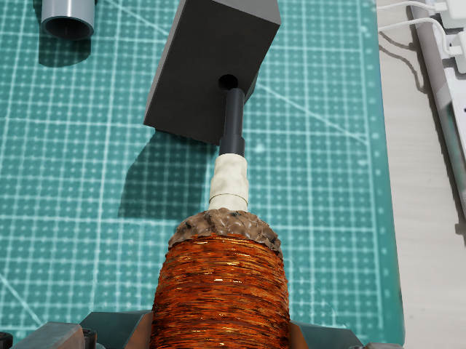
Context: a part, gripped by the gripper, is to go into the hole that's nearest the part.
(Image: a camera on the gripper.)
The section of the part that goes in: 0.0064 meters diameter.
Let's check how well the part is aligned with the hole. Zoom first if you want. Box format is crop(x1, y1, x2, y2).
crop(160, 30, 260, 130)
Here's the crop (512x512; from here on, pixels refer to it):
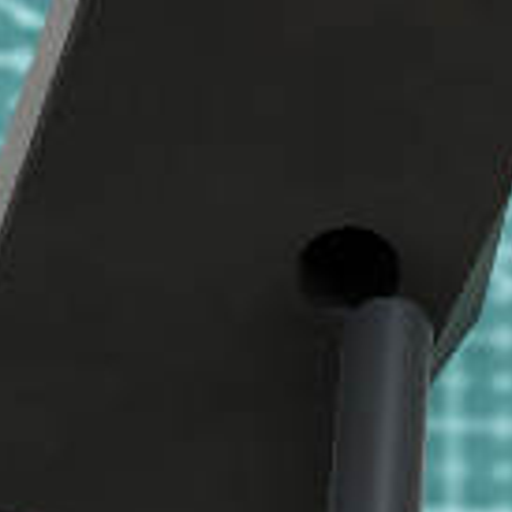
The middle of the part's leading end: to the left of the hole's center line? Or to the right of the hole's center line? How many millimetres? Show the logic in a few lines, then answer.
Leading end at (388, 321), hole at (348, 272)
Gap along the axis ≈ 2.4 mm
Pushed straight in, it lands at (387, 302)
Its miss has a component of 37.9 px to the right
Scale that way ≈ 13.77 px/mm
Offset = 37.9 / 13.77 = 2.8 mm
Answer: right, 2.8 mm
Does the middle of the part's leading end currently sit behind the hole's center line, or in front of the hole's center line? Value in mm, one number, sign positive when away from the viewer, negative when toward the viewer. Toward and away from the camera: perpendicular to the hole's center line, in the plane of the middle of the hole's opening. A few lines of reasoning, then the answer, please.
Leading end at (388, 321), hole at (348, 272)
Gap along the axis ≈ 2.4 mm
Pushed straight in, it lands at (387, 302)
Its miss has a component of 31.7 px away from the viewer
Scale that way ≈ 11.55 px/mm
Offset = 31.7 / 11.55 = 2.7 mm
Answer: +2.7
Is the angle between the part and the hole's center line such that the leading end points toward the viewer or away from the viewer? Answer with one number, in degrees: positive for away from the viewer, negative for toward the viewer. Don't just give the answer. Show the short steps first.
If it were straight, the part would be seen about 34° from end-on
It's seen about 47° from end-on
Its tail end leans 47 - 34 = 13° away from the viewer, so its leading end points toward the viewer
Answer: -13
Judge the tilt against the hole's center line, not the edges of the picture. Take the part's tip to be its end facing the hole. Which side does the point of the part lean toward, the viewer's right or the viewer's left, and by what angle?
The viewer's right, 5°
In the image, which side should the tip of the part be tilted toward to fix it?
Left
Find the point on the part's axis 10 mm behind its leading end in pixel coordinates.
(381, 425)
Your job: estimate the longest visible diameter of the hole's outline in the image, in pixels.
105 px
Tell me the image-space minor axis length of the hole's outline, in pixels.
88 px
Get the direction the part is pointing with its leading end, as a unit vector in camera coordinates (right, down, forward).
[0.05, -0.83, 0.56]
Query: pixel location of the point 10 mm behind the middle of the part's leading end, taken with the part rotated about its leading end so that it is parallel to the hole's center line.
(392, 402)
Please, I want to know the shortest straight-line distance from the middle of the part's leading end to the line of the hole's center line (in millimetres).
3.9 mm
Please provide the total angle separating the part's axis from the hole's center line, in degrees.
13°
